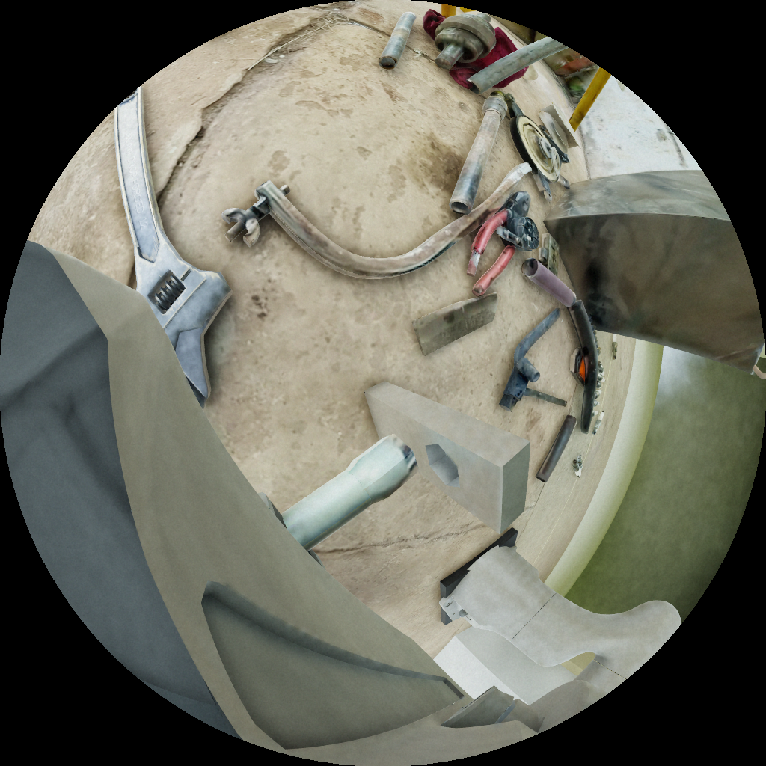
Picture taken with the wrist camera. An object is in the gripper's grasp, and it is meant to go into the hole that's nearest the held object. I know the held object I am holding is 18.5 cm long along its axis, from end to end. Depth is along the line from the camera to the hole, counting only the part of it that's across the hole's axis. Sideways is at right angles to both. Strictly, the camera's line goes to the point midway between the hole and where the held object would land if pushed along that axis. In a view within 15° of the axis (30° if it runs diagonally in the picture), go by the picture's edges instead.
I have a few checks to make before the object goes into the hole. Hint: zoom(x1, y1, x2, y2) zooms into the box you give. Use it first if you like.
zoom(220, 290, 500, 570)
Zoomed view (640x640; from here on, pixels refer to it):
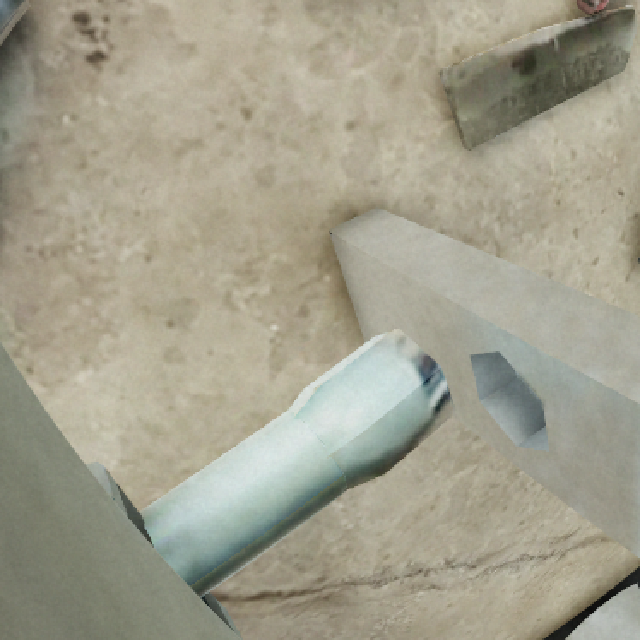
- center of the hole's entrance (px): (508, 402)
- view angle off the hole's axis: 66°
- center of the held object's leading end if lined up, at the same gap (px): (455, 436)
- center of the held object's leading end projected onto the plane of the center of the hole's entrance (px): (469, 340)
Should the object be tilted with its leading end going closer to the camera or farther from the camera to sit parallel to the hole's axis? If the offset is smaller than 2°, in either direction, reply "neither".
closer
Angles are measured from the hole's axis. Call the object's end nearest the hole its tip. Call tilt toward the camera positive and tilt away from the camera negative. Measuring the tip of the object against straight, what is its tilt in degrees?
-5°
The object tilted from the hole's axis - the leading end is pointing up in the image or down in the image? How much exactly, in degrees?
up, 9°
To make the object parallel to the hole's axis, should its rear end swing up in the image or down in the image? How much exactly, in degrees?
up, 9°
